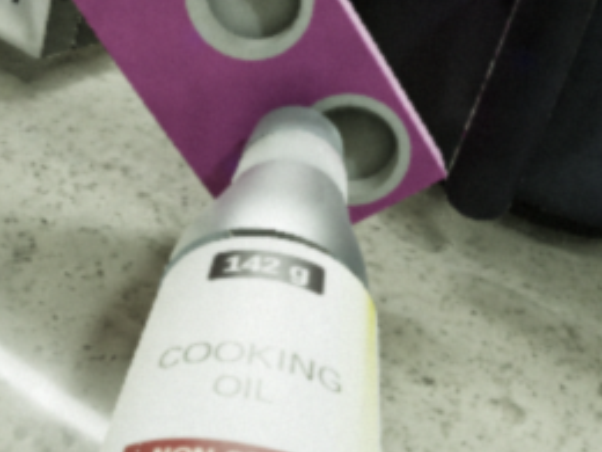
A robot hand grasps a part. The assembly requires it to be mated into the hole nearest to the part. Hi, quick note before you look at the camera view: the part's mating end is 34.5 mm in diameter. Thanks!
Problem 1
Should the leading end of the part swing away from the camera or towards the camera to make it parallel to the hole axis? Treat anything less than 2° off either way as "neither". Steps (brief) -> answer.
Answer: If it were straight, the part would be seen about 25° from end-on
It's seen about 28° from end-on
Its tail end leans 28 - 25 = 3° away from the camera, so its leading end points towards the camera
Answer: Away

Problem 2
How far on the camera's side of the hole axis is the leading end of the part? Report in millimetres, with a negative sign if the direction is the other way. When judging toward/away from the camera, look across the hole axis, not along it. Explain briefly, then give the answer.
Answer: Leading end at (296, 147), hole at (349, 151)
Gap along the axis ≈ 8.0 mm
Pushed straight in, it lands at (298, 138)
Its miss has a component of 8.1 px towards the camera
Scale that way ≈ 2.47 px/mm
Offset = 8.1 / 2.47 = 3.3 mm
Answer: 3.3

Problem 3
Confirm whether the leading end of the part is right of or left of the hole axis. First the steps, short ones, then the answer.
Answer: Leading end at (296, 147), hole at (349, 151)
Gap along the axis ≈ 8.0 mm
Pushed straight in, it lands at (298, 138)
Its miss has a component of 52.7 px left
Scale that way ≈ 2.72 px/mm
Offset = 52.7 / 2.72 = 19.4 mm
Answer: Left
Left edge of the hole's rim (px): (300, 146)
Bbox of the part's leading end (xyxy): [250, 104, 343, 187]
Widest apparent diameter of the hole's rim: 99 px
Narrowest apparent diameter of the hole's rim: 90 px
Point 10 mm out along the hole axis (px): (349, 163)
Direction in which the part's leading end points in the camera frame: [0.01, -0.42, 0.91]
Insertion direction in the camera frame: [0.01, -0.36, 0.93]
